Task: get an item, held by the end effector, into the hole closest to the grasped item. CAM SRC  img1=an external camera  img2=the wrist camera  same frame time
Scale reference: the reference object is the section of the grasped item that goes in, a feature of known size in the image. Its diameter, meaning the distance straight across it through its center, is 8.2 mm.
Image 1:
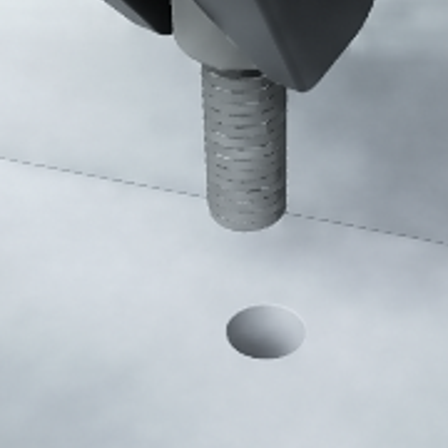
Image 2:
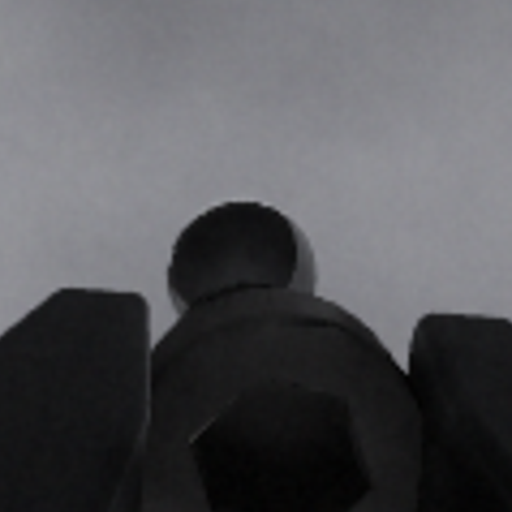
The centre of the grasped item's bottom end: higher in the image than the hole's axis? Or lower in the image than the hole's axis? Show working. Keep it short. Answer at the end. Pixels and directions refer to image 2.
Leading end at (244,356), hole at (242,274)
Gap along the axis ≈ 19.2 mm
Pushed straight in, it lands at (226,314)
Its miss has a component of 39.4 px down in the image
Scale that way ≈ 16.24 px/mm
Offset = 39.4 / 16.24 = 2.4 mm
Answer: Lower
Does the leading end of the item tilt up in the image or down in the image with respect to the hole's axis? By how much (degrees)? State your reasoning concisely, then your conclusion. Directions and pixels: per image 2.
Leading end at (244,356)
20 mm back along its center line: (268,427)
If it were straight, that would be at (269,416)
The difference has a component of 10.4 px down in the image
At about 22.03 px/mm, that's 10.4 / 22.03 = 0.5 mm
Its rear end leans asin(0.5 / 20) = 1° that way, so its leading end points up in the image
Answer: 1 deg up
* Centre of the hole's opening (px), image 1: (265,330)
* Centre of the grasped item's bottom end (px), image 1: (247,206)
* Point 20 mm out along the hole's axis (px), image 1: (267,191)
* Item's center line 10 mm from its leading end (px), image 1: (245,126)
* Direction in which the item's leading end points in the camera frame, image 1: [0.00, 0.73, 0.68]
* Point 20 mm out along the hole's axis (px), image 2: (263,313)
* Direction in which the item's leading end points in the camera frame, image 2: [-0.03, -0.04, 1.00]
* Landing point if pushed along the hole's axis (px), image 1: (247,339)
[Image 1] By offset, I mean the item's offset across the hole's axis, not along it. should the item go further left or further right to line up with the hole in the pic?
further right
